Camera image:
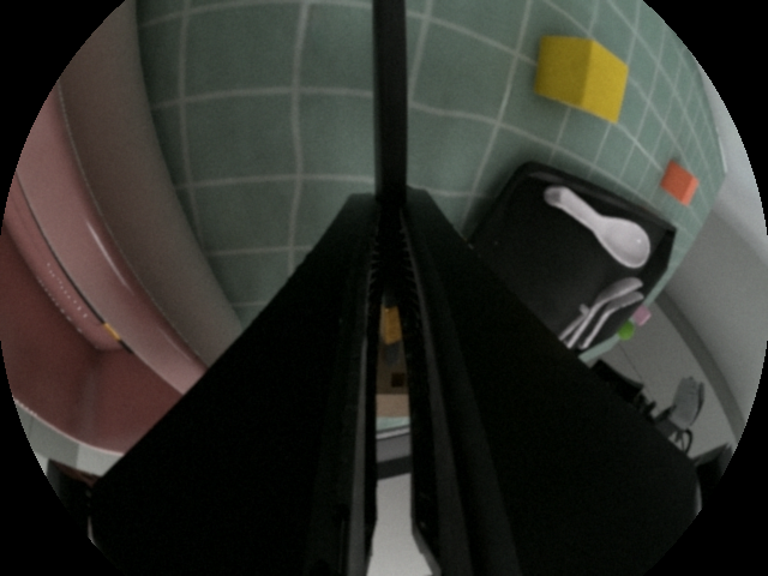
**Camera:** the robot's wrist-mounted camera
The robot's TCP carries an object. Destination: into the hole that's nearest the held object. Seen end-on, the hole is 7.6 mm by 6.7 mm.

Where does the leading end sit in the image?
(389, 359)
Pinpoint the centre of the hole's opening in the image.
(398, 380)
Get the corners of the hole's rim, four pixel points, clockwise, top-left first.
(390, 372), (405, 372), (405, 387), (390, 387)
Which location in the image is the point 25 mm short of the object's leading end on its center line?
(390, 322)
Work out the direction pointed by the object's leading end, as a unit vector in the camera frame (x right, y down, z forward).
[0.01, 0.69, 0.73]
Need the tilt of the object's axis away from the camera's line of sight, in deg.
27.9
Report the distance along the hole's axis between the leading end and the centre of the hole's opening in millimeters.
18.5 mm
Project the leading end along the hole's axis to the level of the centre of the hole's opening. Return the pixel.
(389, 379)
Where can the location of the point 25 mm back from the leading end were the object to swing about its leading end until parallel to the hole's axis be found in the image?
(390, 320)
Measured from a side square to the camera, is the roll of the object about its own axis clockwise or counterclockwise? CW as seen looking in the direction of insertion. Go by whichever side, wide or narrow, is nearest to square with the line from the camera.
Counterclockwise
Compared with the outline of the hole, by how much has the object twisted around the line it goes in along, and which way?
Anticlockwise, 22.3°.
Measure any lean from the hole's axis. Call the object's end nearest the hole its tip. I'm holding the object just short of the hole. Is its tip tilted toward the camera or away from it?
Away from the camera.
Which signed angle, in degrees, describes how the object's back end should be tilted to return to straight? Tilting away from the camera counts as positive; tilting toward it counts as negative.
+1.7°
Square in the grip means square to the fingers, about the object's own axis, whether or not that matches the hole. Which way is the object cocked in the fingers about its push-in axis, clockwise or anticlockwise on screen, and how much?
anticlockwise, 21.2°
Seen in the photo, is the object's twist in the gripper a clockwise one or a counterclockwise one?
It's a counterclockwise twist.
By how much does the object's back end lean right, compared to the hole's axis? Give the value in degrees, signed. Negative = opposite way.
-0.2
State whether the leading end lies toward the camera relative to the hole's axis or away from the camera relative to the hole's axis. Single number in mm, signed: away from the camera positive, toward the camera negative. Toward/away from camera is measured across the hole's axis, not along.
0.0
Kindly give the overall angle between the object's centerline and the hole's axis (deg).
1.7
